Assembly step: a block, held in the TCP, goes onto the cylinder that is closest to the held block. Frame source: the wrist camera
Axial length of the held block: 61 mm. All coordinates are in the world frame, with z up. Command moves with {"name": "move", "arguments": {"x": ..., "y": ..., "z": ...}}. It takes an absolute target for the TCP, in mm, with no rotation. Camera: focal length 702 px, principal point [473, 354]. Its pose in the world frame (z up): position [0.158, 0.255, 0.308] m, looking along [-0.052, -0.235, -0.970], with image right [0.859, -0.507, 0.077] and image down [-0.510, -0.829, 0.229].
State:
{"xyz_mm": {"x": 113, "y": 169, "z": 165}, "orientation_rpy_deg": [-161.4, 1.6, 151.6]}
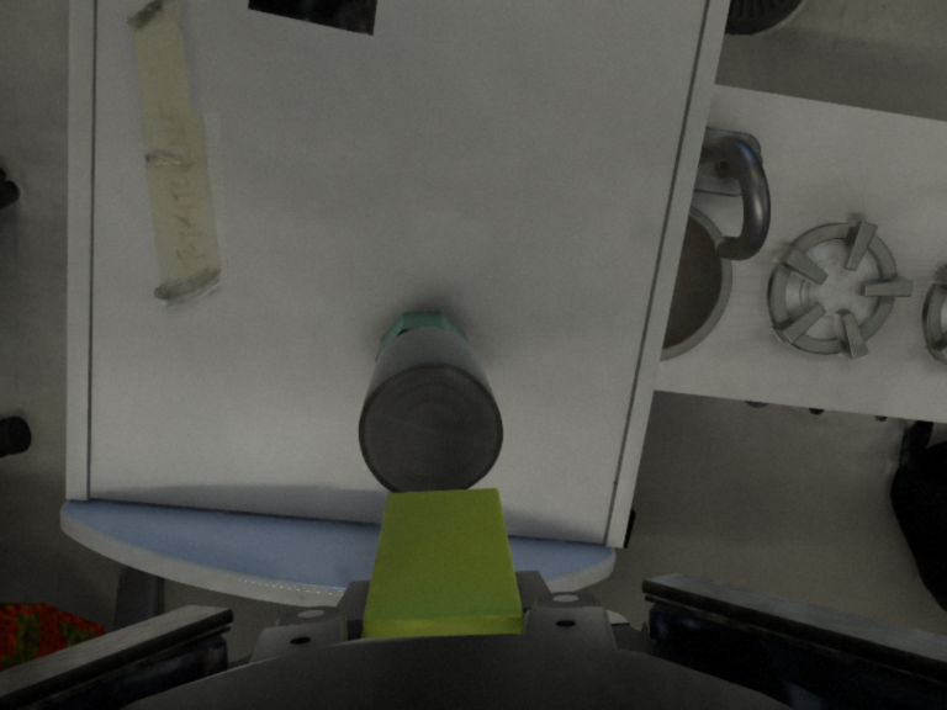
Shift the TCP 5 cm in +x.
{"name": "move", "arguments": {"x": 163, "y": 169, "z": 165}}
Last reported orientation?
[-161.4, 1.6, 151.6]
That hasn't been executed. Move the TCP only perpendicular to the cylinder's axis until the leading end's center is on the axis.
{"name": "move", "arguments": {"x": 121, "y": 188, "z": 165}}
